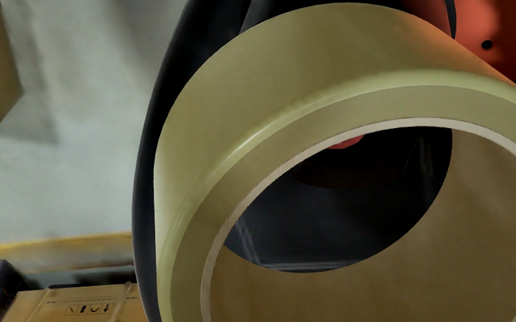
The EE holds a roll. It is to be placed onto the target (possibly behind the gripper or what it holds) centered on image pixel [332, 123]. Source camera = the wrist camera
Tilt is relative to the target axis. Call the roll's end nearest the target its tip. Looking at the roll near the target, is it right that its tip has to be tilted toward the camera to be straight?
Yes
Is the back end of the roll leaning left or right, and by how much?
Right, 19°
